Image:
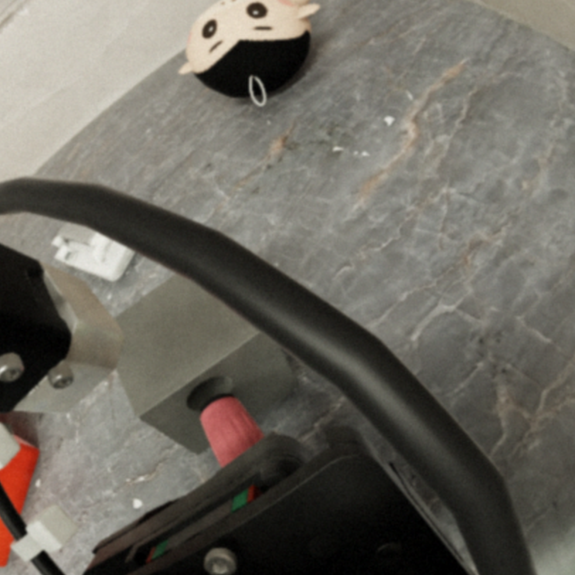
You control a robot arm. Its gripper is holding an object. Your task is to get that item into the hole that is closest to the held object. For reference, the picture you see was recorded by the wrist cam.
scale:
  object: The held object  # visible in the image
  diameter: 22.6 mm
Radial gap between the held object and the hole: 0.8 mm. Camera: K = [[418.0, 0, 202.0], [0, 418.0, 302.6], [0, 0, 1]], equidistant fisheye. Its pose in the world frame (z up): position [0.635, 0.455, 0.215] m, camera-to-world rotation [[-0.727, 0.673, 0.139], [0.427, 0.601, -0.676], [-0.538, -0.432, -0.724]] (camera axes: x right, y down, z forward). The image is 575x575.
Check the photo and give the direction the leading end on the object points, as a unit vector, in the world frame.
[-0.03, -1.00, -0.01]
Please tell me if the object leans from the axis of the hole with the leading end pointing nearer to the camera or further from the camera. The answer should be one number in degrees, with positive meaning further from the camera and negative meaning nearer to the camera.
0
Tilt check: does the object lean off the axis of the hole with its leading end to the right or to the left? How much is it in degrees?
2 degrees right
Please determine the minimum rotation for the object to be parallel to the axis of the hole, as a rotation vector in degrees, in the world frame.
[0, 0, 1]
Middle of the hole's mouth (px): (209, 393)
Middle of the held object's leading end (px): (215, 403)
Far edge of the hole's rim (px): (216, 404)
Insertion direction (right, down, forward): [-0.43, -0.60, 0.68]
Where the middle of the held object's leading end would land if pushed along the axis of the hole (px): (210, 394)
